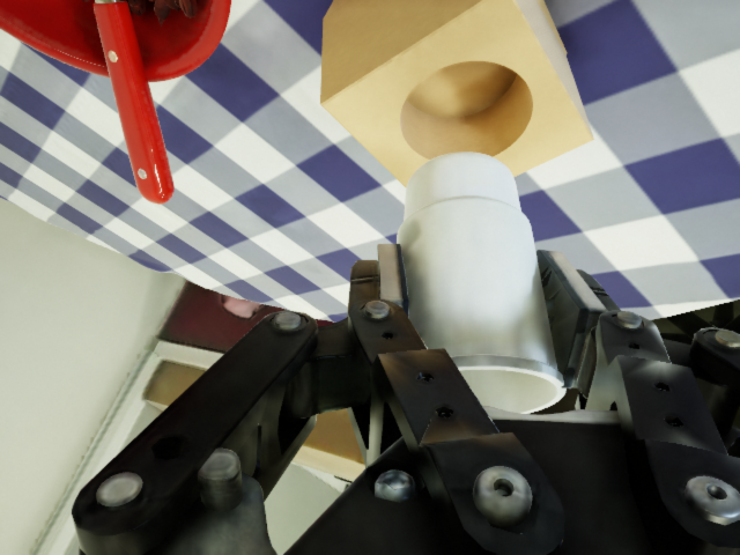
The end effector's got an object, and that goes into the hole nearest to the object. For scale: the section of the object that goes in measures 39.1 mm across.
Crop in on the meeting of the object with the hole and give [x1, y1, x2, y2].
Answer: [230, 0, 690, 460]
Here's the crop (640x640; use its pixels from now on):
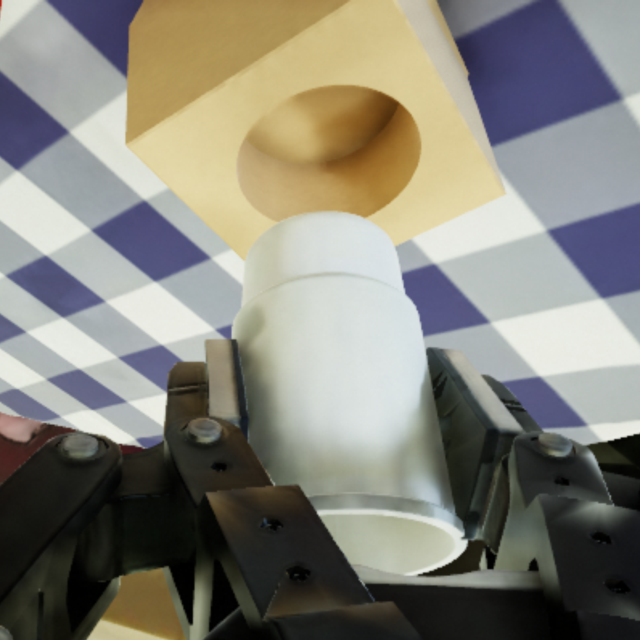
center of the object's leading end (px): (318, 250)
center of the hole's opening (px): (327, 163)
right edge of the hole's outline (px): (421, 144)
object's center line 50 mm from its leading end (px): (332, 456)
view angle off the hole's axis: 42.1°
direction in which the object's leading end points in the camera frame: [0.02, -0.88, 0.48]
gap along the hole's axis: 28.9 mm
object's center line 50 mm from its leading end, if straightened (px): (347, 445)
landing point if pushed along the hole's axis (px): (305, 162)
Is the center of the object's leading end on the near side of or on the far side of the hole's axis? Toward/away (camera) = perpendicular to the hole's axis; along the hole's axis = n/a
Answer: near side
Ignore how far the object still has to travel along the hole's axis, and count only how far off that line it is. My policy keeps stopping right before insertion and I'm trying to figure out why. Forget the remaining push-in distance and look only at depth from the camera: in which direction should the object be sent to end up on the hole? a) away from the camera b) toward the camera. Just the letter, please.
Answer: a
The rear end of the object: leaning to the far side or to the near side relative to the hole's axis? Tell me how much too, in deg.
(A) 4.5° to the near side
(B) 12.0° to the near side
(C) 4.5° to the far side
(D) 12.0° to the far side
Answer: C
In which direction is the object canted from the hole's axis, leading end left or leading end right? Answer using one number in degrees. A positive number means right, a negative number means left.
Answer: 3.6
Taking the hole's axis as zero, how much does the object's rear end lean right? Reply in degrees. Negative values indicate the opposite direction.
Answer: -3.6
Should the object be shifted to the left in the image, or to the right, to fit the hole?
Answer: It should be shifted to the right.
